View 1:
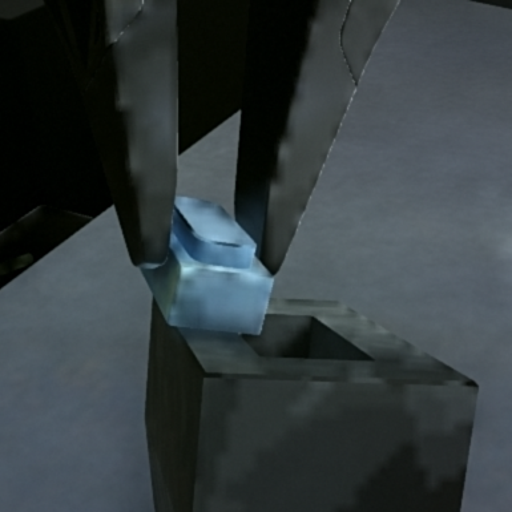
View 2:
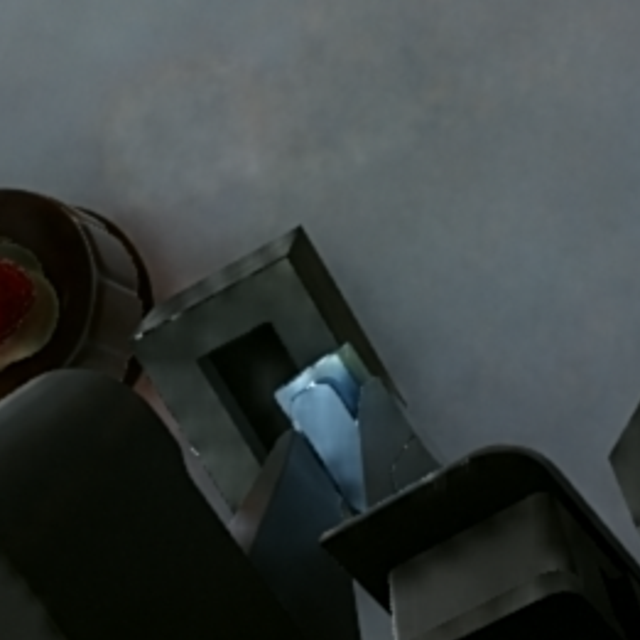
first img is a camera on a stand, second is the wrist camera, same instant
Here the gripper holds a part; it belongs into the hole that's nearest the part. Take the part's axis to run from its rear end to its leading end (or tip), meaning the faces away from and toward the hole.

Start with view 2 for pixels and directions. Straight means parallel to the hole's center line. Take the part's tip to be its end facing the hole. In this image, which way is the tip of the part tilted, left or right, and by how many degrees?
Right, 12 degrees

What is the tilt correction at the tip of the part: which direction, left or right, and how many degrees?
Left, 12°

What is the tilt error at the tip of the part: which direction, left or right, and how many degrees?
Right, 12°

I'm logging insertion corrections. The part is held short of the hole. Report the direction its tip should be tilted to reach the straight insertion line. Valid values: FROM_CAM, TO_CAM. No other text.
TO_CAM

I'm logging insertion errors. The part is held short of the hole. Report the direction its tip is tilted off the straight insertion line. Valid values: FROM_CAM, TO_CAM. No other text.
FROM_CAM

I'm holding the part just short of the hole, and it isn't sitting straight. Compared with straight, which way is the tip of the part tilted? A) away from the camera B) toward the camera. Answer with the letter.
A

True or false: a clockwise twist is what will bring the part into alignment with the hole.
True

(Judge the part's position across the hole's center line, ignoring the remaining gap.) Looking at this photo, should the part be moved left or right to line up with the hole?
It should be moved left.

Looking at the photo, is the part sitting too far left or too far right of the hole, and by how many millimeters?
Too far right, 18.5 mm

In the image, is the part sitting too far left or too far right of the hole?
Right
